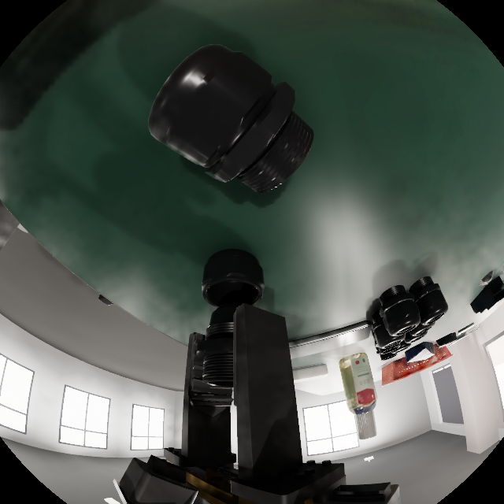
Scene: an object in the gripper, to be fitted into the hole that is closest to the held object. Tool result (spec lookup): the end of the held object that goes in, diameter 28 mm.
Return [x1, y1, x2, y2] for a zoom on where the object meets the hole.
[160, 270, 310, 420]
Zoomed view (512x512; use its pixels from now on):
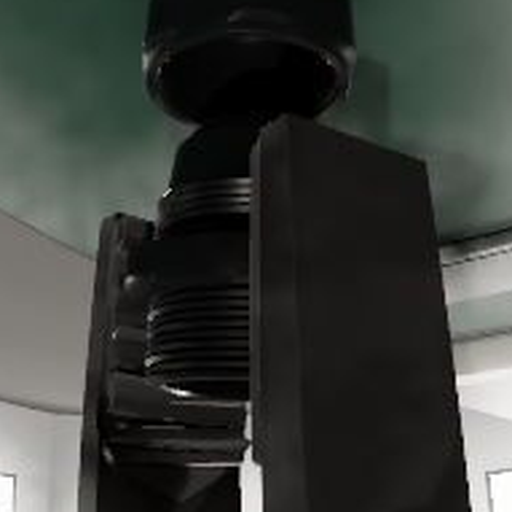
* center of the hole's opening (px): (247, 89)
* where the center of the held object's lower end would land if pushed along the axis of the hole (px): (252, 98)
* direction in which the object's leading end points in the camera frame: [-0.03, -0.74, 0.67]
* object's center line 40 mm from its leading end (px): (249, 357)
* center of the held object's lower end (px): (252, 138)
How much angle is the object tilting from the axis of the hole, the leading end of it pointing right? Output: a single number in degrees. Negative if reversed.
1
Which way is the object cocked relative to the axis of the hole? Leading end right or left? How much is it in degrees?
right, 1 degree
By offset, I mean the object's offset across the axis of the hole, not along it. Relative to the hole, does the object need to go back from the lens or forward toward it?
Forward toward the lens, 3.3 mm.
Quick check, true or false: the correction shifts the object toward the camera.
True
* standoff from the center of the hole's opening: 8.3 mm
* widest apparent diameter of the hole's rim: 180 px
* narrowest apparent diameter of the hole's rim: 92 px
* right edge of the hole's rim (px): (337, 89)
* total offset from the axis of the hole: 3.4 mm
